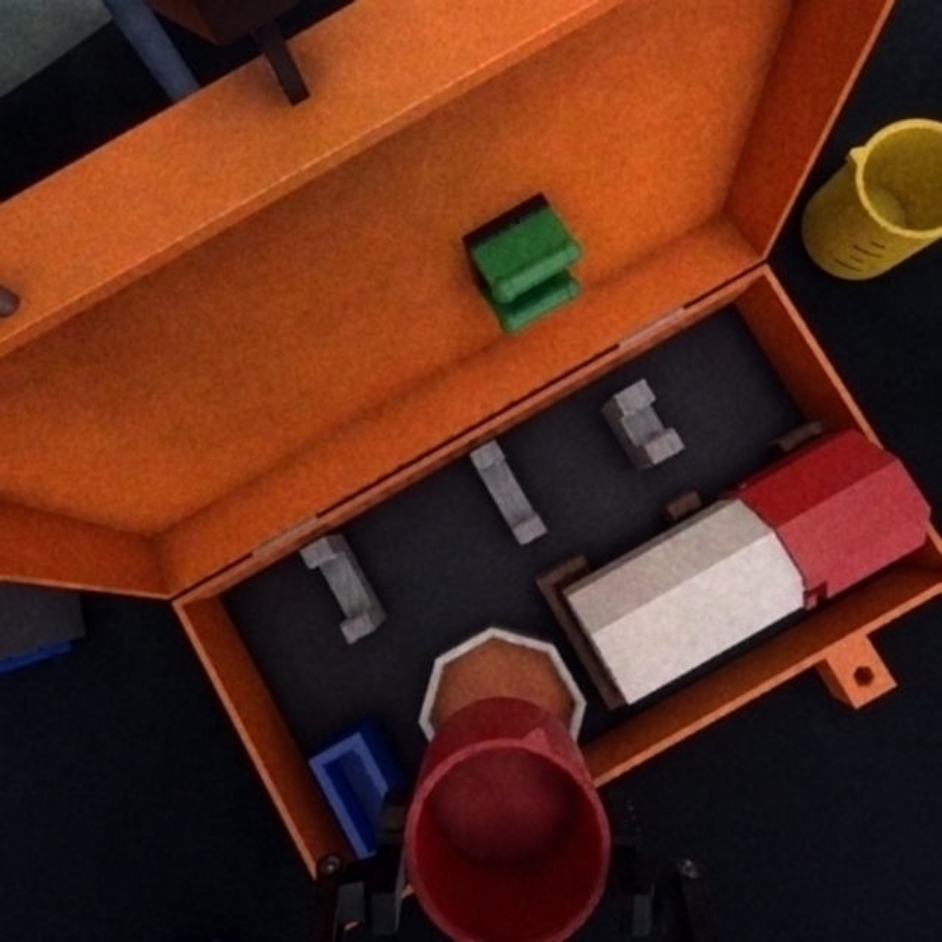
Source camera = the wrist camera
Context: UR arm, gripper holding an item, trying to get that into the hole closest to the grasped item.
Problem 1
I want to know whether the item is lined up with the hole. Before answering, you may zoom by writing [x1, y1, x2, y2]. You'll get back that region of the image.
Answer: [330, 520, 700, 890]
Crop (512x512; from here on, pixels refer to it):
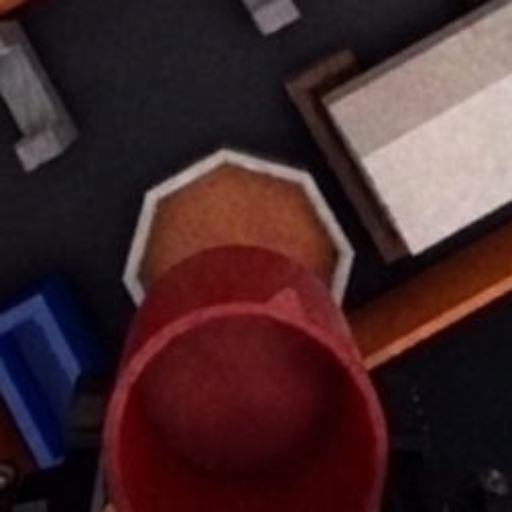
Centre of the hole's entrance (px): [238, 266]
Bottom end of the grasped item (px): [239, 361]
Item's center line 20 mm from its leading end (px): [241, 398]
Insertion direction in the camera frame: [0.04, 0.07, 1.00]
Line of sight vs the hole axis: 18.0°
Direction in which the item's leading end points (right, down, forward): [0.03, 0.10, 1.00]
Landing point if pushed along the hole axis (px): [237, 287]

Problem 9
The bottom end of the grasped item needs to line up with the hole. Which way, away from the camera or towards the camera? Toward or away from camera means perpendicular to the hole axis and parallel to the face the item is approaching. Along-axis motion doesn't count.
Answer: Towards

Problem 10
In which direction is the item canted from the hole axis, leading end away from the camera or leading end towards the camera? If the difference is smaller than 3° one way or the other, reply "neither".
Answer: neither

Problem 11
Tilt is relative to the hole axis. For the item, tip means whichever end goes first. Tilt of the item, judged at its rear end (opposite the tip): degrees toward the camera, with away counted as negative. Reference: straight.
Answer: 1.7°
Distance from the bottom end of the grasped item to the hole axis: 6.2 mm
